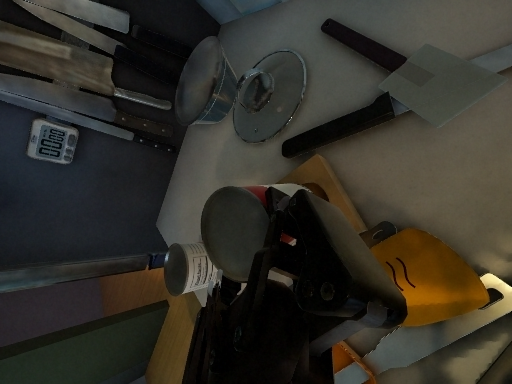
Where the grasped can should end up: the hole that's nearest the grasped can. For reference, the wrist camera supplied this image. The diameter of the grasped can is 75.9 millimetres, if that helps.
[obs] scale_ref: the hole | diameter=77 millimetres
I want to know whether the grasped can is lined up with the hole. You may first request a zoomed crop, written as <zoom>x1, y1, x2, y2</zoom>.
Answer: <zoom>200, 150, 360, 310</zoom>
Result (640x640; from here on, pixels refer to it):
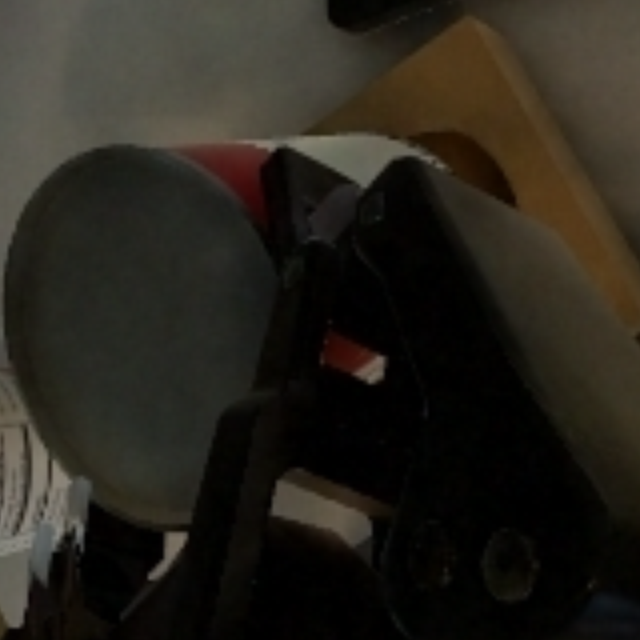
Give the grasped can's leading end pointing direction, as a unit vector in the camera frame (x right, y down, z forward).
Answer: [0.57, -0.07, 0.82]
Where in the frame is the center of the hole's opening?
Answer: [403, 236]
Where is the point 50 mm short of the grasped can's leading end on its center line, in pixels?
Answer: [285, 279]
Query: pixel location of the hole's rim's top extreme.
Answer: [413, 120]
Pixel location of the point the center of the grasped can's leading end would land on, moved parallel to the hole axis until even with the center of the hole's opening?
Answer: [386, 252]
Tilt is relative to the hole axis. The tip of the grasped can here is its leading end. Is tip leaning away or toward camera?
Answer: away
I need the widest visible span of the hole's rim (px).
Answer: 236 px
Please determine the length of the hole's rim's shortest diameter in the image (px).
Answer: 213 px
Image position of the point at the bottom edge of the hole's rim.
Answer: [392, 354]
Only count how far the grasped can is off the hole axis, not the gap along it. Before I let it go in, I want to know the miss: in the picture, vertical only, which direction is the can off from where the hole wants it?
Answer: Down
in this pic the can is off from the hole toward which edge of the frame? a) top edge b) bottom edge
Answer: b
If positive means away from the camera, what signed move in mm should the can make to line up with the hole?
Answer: -5.5 mm
